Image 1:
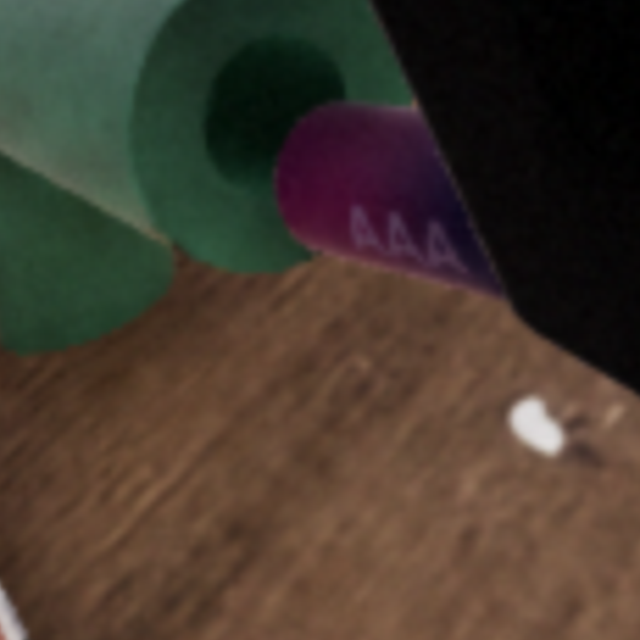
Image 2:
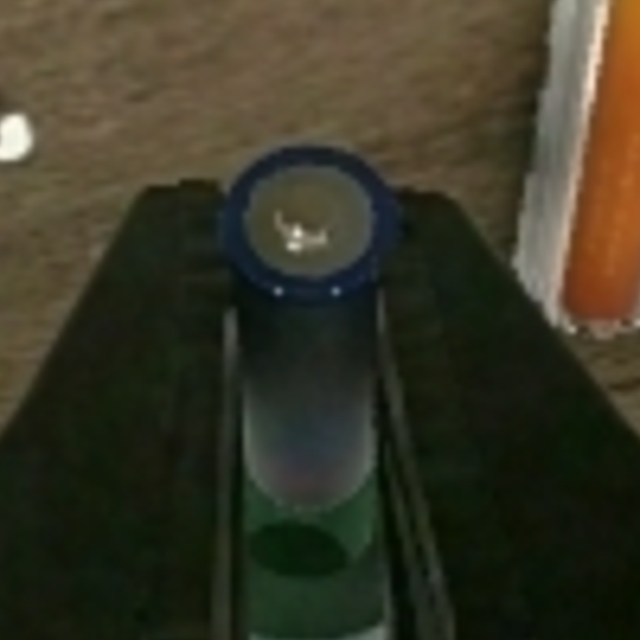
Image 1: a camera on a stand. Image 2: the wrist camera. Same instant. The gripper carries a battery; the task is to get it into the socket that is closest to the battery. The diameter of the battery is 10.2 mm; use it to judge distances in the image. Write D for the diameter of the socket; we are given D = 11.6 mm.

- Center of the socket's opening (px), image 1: (276, 116)
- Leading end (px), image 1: (332, 177)
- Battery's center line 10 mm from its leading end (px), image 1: (442, 195)
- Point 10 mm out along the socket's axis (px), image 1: (368, 144)
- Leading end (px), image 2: (310, 453)
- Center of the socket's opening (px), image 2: (303, 514)
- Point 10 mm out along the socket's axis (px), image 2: (312, 469)
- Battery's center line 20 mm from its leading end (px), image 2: (310, 367)
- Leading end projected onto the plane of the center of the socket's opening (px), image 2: (305, 478)
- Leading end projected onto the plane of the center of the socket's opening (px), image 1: (285, 160)
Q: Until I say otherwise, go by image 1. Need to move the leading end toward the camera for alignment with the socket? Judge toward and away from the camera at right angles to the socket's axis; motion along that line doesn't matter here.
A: Yes
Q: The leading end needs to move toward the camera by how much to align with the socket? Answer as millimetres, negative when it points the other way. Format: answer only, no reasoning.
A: 1.9
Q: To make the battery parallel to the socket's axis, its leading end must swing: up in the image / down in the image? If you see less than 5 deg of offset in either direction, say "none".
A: Up
